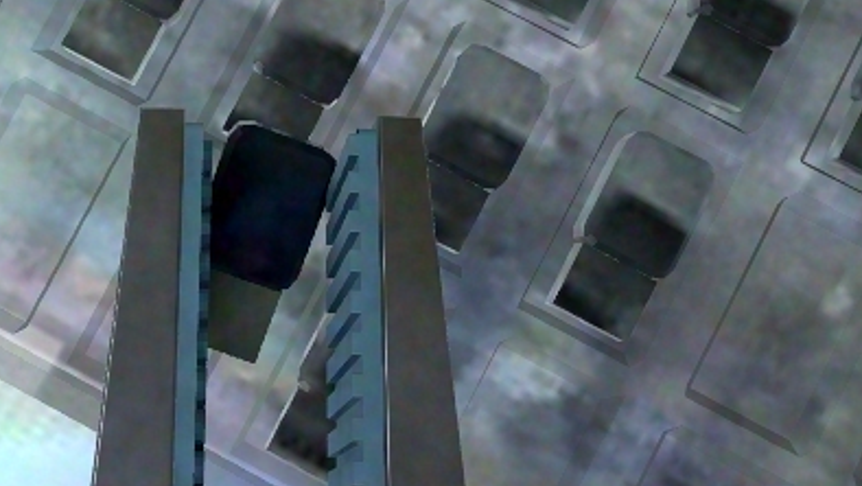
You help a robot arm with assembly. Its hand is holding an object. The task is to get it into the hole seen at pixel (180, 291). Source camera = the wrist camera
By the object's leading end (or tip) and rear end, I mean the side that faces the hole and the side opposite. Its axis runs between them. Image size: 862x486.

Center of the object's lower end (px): (248, 235)
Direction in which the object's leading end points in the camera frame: [-0.01, -0.15, 0.99]
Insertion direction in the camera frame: [0.02, 0.08, 1.00]
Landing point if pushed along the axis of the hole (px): (248, 238)

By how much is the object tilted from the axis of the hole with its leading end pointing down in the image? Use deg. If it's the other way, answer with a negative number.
-12.8

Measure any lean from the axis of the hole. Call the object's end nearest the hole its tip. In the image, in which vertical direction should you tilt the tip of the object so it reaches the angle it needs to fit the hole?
Down

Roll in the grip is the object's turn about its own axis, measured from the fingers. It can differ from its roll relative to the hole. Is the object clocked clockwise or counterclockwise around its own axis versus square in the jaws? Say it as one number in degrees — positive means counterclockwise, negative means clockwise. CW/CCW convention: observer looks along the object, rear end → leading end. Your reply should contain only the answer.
-18.1

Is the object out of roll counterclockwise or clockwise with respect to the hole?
Counterclockwise

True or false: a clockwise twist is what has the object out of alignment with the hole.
False

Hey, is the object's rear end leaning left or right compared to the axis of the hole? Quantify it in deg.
Right, 1.6 deg

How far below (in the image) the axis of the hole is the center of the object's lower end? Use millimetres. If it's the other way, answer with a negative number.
-7.8

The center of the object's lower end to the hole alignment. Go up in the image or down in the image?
Down
